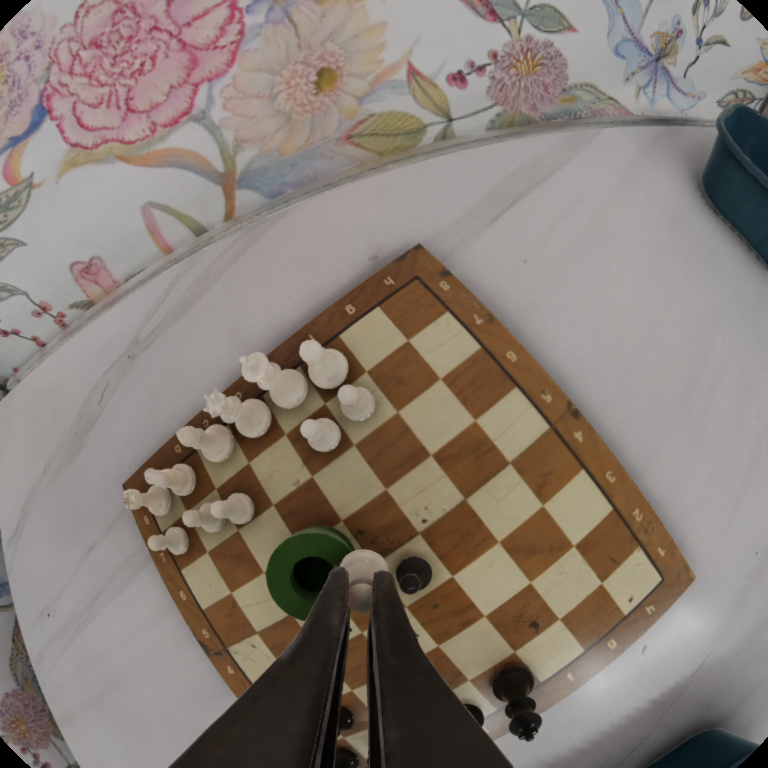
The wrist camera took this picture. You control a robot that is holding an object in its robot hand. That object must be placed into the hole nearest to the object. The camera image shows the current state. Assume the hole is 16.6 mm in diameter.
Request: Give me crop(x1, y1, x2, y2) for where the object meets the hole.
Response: crop(240, 440, 450, 650)
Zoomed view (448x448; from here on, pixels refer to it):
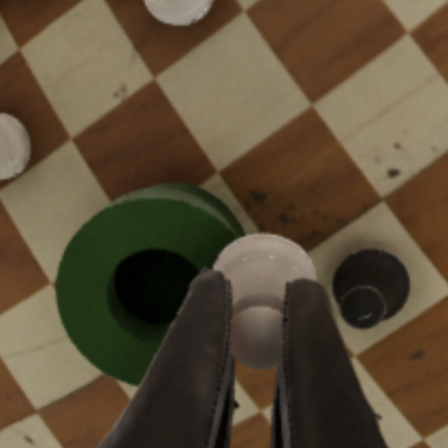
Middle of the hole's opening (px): (157, 296)
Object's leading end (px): (264, 279)
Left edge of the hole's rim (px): (106, 294)
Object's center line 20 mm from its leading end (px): (260, 339)
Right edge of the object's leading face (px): (316, 281)
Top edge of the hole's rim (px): (157, 248)
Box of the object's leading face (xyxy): [211, 232, 316, 324]
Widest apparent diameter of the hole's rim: 101 px
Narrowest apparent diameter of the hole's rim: 93 px
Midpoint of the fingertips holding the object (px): (263, 301)
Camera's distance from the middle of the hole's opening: 13.3 cm
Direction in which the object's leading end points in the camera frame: [-0.03, 0.11, 0.99]
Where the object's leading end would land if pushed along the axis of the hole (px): (256, 268)
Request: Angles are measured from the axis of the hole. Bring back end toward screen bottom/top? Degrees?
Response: Toward screen top, 13°
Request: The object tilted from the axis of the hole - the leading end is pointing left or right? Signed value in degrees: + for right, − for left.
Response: 7
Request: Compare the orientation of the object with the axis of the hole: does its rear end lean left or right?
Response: Left
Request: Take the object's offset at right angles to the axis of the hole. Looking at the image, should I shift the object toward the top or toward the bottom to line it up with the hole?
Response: Shift it toward the bottom of the image.
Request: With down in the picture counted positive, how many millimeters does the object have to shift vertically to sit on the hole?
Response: 5 mm
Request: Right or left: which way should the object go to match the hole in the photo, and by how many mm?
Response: Left, 16 mm
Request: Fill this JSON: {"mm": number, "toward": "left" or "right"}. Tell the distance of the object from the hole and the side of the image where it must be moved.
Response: {"mm": 16, "toward": "left"}
